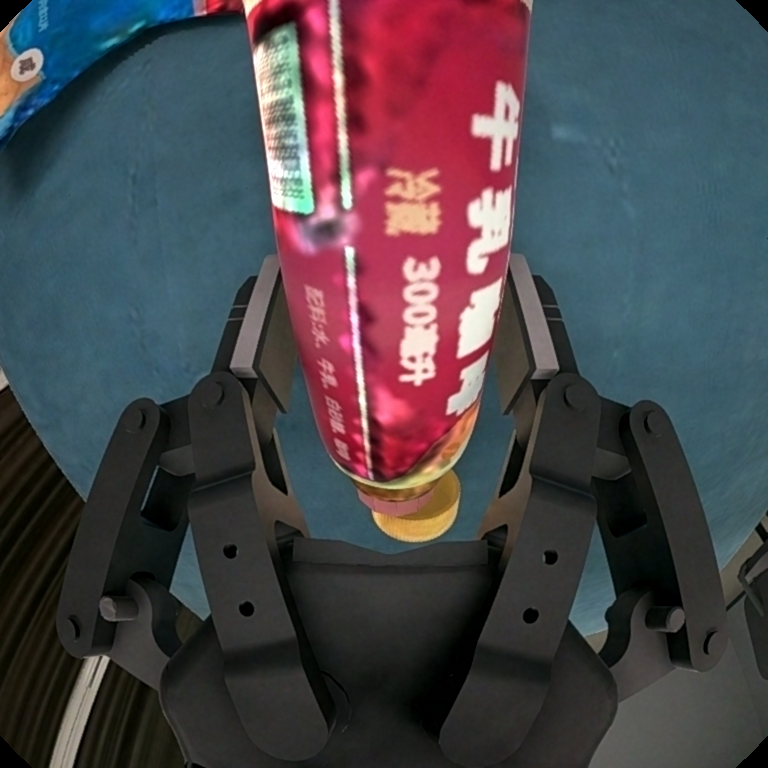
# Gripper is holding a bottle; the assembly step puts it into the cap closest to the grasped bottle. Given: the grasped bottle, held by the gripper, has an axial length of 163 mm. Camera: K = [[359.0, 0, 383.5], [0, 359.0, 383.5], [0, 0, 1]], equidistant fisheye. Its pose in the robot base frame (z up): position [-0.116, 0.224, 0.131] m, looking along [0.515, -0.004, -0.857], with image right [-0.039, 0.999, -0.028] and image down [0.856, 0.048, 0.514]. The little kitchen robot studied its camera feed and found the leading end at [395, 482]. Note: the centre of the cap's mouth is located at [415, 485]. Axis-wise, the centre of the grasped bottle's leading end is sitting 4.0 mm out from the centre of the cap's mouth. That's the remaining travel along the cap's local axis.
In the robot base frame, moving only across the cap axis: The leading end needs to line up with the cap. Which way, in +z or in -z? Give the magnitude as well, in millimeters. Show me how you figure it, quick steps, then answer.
Move right ≈ 8.3 mm, along [-0.07, 1.00, 0.03]
Move away from the camera ≈ 2.1 mm, along [0.00, 0.03, -1.00]
z: 8.3 × 0.03 + 2.1 × -1.0 = -1.9 mm
Final answer: 1.9 mm -z

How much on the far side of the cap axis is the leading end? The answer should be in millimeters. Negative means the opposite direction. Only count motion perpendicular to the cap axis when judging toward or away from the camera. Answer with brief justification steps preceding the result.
Leading end at [395, 482], cap at [415, 485]
Gap along the axis ≈ 4.0 mm
Pushed straight in, it lands at [395, 488]
Its miss has a component of 3.6 px towards the camera
Scale that way ≈ 1.73 px/mm
Offset = 3.6 / 1.73 = 2.1 mm
Final answer: -2.1

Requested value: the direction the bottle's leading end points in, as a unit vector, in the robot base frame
[0.98, 0.06, -0.18]

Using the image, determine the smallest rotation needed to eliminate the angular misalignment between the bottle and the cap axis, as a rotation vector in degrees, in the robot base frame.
[1, -11, 1]

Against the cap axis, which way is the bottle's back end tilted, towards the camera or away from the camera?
Towards

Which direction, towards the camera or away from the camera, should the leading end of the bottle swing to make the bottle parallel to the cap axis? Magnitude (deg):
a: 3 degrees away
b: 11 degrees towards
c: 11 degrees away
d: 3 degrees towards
b

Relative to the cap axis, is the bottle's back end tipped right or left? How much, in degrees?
1 degree right

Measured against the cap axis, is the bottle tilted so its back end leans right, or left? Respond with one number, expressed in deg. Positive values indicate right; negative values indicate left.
1

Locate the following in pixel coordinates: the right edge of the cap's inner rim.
[455, 484]

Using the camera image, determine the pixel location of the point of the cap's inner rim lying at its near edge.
[415, 516]

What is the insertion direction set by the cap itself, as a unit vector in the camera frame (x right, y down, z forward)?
[0.03, 0.86, 0.51]

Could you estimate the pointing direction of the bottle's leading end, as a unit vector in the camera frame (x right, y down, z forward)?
[0.03, 0.75, 0.66]

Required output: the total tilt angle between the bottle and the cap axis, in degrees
11
